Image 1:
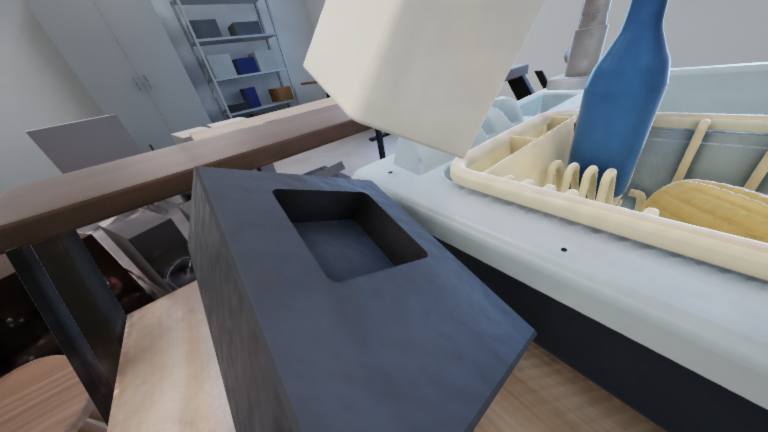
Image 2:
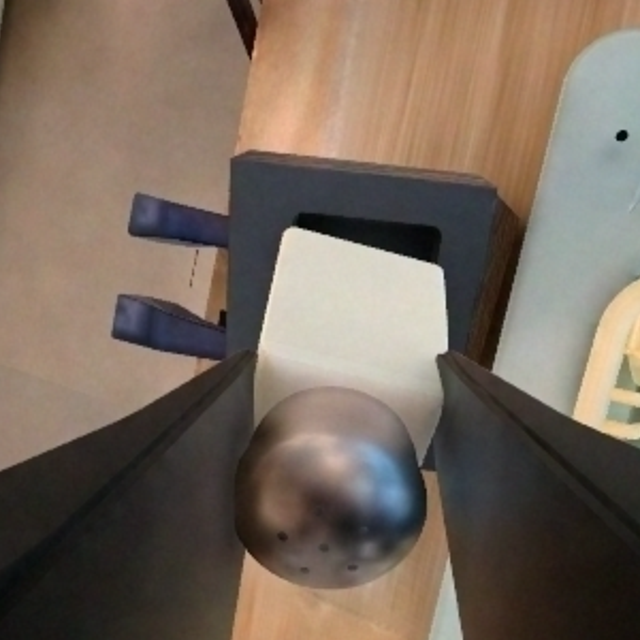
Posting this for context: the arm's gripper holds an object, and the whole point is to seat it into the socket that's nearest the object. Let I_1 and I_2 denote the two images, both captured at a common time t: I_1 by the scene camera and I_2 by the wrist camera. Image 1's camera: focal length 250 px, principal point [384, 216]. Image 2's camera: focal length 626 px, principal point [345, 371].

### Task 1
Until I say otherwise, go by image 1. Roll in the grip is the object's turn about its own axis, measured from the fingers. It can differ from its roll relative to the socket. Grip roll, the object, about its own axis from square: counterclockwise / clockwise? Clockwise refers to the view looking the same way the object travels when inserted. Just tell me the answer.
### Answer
Clockwise
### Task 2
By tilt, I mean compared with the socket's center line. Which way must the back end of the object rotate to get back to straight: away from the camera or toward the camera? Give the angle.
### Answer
Away from the camera, 2°
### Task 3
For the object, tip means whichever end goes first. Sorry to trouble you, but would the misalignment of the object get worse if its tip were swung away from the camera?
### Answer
Yes
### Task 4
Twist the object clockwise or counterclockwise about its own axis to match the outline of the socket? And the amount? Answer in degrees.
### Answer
Counterclockwise, 9 deg
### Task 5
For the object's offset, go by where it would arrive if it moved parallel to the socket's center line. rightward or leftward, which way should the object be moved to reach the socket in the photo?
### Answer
rightward
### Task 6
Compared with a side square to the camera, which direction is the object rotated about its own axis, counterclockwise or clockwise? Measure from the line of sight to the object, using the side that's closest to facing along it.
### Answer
Counterclockwise
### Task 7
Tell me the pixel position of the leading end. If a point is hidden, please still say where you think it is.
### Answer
[383, 115]
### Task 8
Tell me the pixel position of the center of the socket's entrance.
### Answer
[353, 223]
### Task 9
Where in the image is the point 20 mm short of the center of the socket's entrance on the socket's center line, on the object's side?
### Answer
[378, 170]
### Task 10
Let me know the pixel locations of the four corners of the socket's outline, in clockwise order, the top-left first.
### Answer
[269, 188], [365, 192], [431, 256], [331, 284]
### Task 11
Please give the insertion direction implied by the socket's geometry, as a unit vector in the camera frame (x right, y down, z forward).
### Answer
[-0.41, 0.80, 0.44]
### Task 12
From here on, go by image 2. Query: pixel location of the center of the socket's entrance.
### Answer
[360, 291]
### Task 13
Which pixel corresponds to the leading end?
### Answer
[345, 319]
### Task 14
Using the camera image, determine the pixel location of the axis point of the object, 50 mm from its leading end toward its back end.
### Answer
[334, 433]
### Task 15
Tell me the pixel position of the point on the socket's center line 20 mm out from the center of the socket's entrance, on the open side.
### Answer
[359, 314]
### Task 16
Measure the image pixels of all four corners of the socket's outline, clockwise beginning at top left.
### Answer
[293, 211], [443, 227], [420, 364], [284, 350]
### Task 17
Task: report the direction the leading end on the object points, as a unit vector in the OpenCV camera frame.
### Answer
[0.04, -0.43, 0.90]
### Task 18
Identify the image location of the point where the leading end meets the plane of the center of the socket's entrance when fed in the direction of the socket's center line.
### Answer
[349, 279]
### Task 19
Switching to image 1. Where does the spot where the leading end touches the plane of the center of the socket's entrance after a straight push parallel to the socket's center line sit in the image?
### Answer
[340, 218]
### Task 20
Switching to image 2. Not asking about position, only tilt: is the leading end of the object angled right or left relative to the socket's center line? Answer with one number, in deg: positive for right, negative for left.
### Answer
0
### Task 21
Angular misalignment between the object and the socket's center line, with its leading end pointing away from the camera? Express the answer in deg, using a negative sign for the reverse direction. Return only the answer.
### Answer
-2
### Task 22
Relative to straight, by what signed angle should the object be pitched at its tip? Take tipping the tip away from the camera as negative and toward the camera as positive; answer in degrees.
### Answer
-2°
